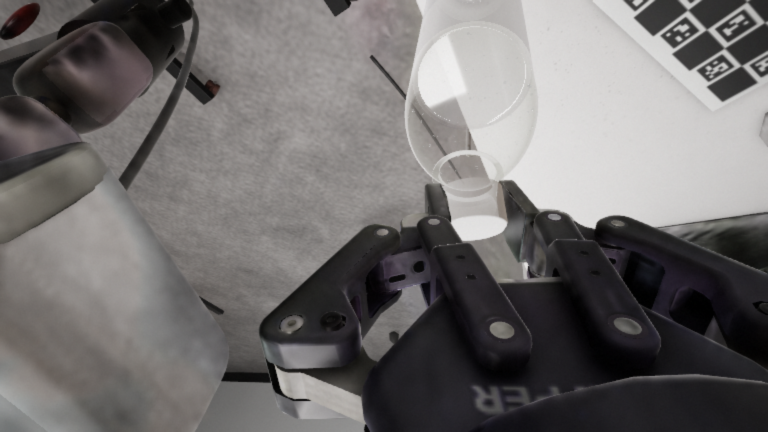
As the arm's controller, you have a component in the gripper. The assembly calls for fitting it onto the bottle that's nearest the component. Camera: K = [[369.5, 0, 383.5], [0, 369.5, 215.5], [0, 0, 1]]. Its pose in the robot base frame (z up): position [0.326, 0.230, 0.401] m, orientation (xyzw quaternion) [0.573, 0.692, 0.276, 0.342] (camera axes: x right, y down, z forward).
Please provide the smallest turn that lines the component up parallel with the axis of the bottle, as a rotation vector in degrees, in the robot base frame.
[11, -14, 0]
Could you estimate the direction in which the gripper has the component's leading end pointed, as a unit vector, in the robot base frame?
[-0.23, -0.19, -0.95]
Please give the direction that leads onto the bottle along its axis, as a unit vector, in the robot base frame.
[0.00, 0.00, -1.00]
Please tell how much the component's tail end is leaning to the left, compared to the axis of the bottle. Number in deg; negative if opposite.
-7
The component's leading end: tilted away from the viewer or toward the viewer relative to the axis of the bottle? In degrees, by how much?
Toward, 16°
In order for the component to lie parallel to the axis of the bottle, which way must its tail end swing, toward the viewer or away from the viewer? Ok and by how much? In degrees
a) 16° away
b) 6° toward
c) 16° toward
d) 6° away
c
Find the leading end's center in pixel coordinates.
[468, 193]
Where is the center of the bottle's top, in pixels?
[467, 179]
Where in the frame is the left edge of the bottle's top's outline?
[431, 179]
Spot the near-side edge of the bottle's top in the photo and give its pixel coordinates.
[467, 152]
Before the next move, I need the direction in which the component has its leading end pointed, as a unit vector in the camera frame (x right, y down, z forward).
[-0.02, -0.91, 0.40]
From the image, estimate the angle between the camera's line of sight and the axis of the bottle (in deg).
45°
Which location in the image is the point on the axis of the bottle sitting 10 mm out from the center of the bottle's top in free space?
[466, 195]
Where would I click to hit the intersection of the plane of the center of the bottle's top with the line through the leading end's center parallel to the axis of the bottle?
[469, 179]
